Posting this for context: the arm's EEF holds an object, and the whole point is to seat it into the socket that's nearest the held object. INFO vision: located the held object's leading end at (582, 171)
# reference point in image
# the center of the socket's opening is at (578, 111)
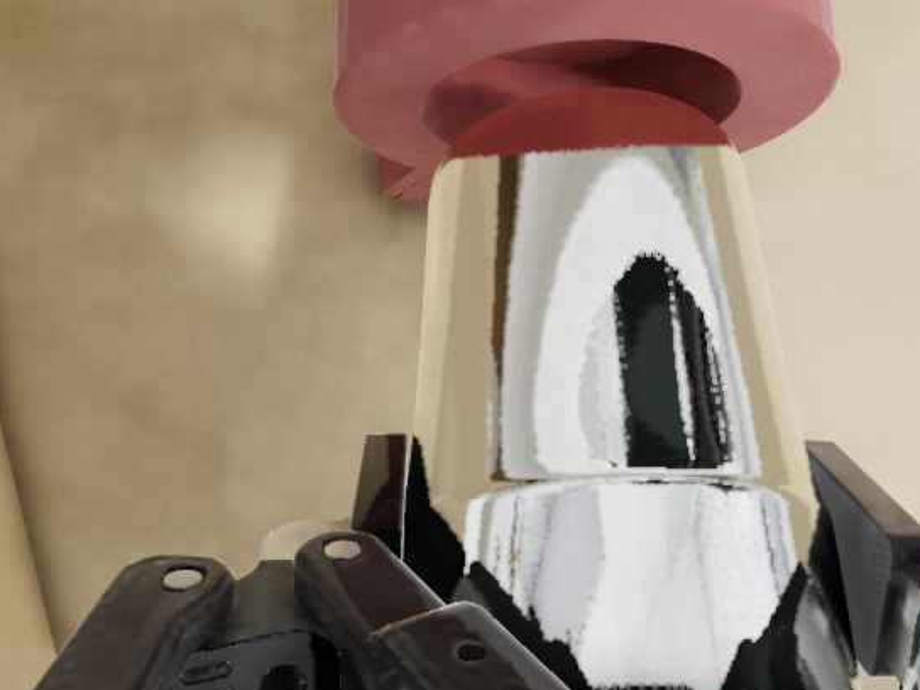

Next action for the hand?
Tilt the object's tail end 15° away from the viewer, pivoting on its leading end. Then guide it straight in.
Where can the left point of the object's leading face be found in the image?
(443, 182)
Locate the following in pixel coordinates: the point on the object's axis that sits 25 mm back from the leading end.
(590, 288)
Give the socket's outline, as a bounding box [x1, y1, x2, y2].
[421, 39, 742, 163]
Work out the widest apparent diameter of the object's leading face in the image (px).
286 px
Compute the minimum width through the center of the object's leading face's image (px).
158 px
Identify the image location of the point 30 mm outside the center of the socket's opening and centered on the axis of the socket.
(583, 264)
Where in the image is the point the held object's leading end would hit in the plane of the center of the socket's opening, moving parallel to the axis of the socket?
(579, 112)
